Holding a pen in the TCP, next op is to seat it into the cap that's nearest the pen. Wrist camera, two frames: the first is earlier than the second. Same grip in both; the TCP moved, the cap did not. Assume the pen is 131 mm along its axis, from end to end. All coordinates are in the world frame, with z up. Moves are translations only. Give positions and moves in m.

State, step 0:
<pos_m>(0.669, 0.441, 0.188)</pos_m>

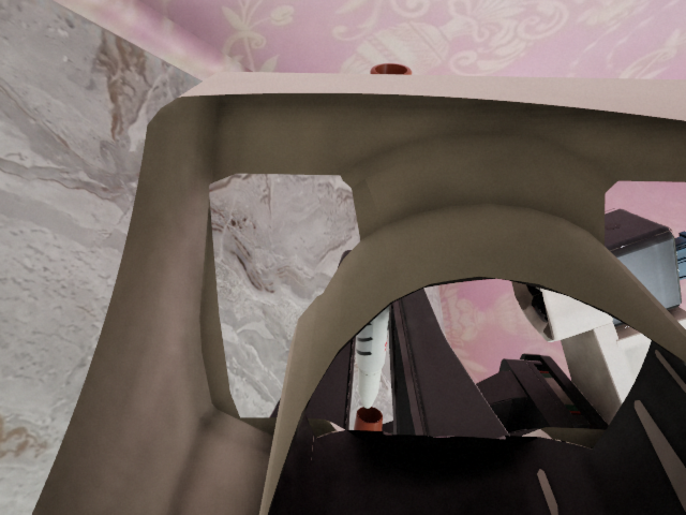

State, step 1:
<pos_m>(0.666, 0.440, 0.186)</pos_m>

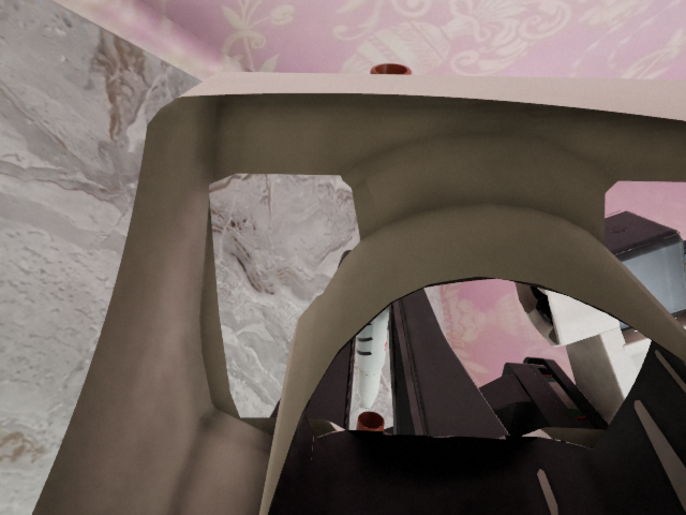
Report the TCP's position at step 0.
(0.669, 0.441, 0.188)
